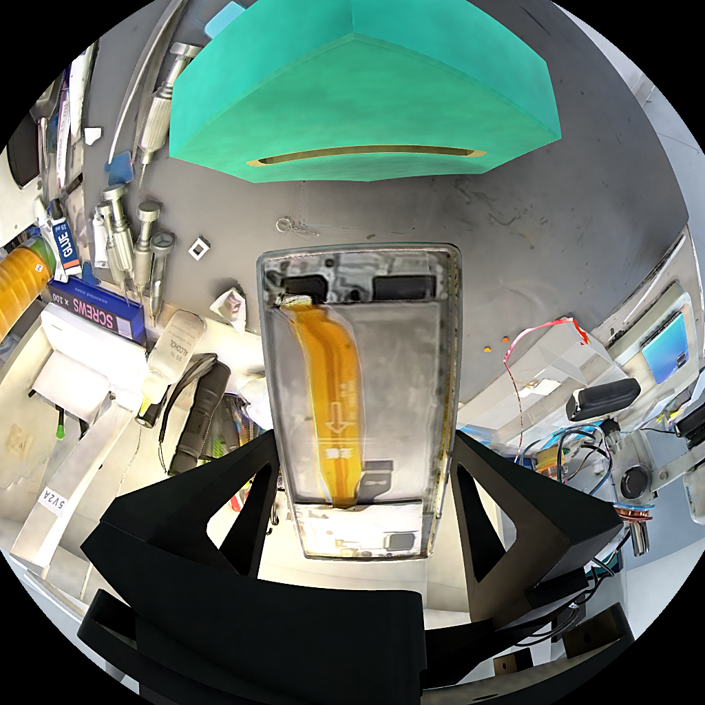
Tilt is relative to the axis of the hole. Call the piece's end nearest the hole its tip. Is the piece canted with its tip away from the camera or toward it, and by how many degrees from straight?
Tip away from the camera, 10°

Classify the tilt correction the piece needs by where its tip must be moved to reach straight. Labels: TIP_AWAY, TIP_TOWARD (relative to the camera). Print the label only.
TIP_TOWARD

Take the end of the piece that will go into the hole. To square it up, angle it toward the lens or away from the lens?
Toward the lens

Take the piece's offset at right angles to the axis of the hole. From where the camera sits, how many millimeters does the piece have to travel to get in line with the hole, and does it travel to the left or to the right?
5 mm, to the right

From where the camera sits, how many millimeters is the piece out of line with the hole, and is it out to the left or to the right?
5 mm, to the left

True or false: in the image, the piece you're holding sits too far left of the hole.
True
